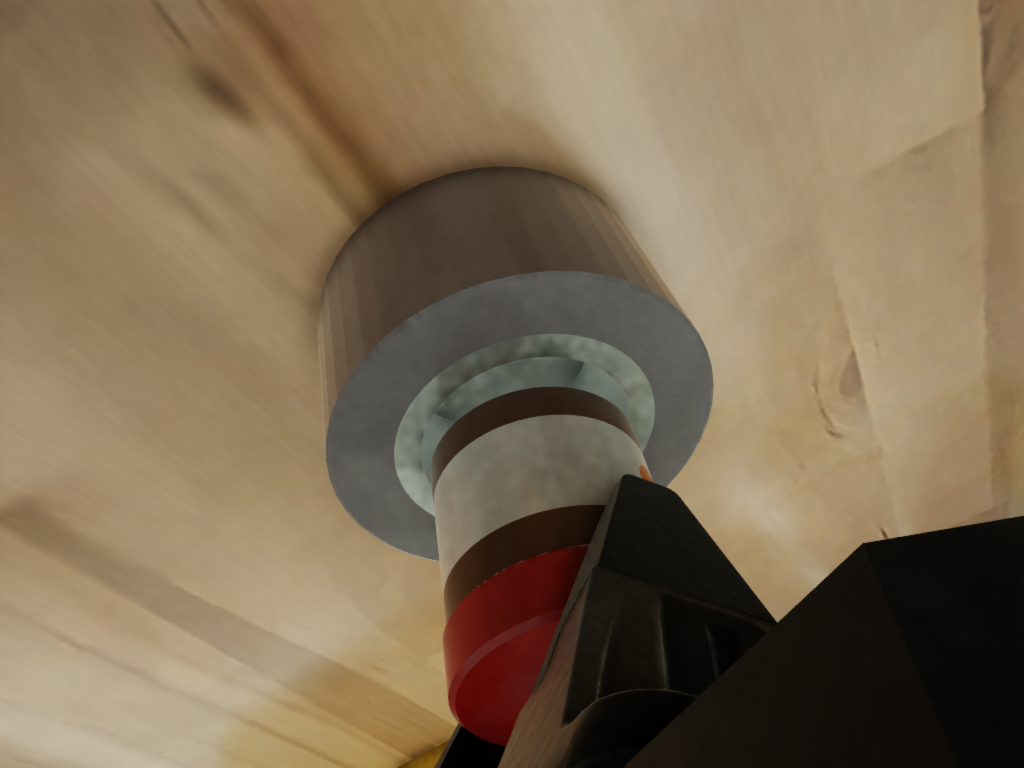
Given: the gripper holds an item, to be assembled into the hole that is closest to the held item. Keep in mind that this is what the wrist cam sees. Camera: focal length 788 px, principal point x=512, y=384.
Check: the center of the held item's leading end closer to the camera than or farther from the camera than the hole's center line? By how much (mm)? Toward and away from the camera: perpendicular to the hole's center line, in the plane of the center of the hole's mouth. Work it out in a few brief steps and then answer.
Leading end at x=532, y=458, hole at x=528, y=441
Gap along the axis ≈ 5.5 mm
Pushed straight in, it lands at x=526, y=440
Its miss has a component of 1.5 px closer to the camera
Scale that way ≈ 3.15 px/mm
Offset = 1.5 / 3.15 = 0.5 mm
Answer: closer, 0.5 mm
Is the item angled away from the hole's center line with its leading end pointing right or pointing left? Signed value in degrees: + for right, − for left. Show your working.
Leading end at x=532, y=458
30 mm back along its center line: x=561, y=575
If it were straight, that would be at x=571, y=572
The difference has a component of 10.5 px left
At about 5.4 px/mm, that's 10.5 / 5.4 = 1.9 mm
Its rear end leans asin(1.9 / 30) = 4° that way, so its leading end points right
Answer: 4
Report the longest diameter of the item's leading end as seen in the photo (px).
201 px
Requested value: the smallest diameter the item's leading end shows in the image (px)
137 px
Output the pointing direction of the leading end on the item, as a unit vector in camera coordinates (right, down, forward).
[-0.16, -0.65, 0.74]
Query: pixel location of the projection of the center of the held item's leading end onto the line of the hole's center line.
x=534, y=459
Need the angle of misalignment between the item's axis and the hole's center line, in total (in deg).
4 deg
